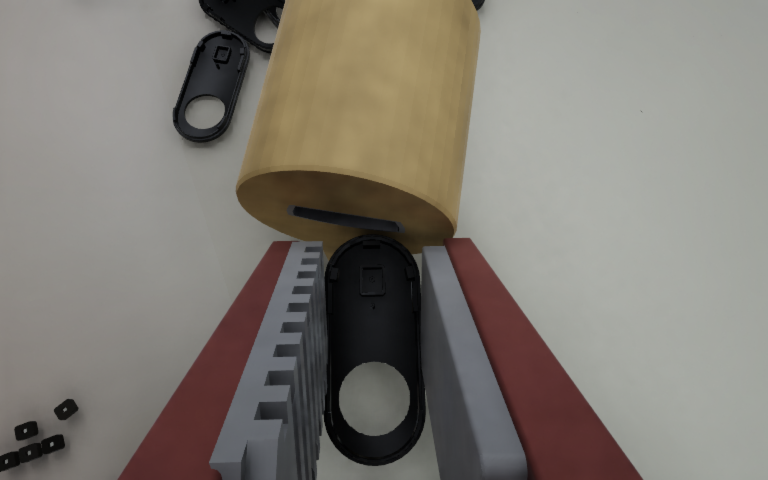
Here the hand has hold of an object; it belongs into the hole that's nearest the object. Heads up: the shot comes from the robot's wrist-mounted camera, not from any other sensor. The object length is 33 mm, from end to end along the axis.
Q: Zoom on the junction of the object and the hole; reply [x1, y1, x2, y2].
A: [190, 130, 540, 480]
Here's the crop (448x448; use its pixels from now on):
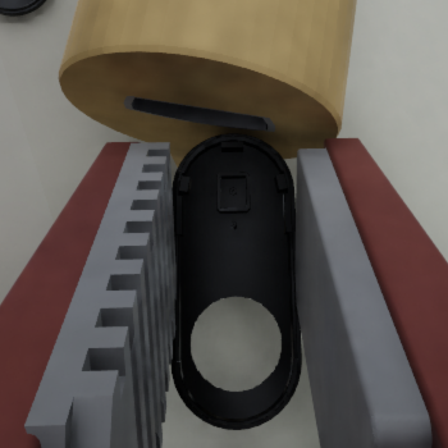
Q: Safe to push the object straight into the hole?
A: Not yet. Swing the object's tail end 11° to the left and 2° nearer to the camera, pivoting on its leading end. Move the object 4.1 mm to the left and 3.4 mm nearer to the camera. Then guide it straight in.
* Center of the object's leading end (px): [232, 133]
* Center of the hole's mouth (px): [199, 115]
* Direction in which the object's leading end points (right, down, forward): [-0.02, -0.97, 0.26]
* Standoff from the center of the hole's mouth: 0.2 mm
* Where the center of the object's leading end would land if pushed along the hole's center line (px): [232, 131]
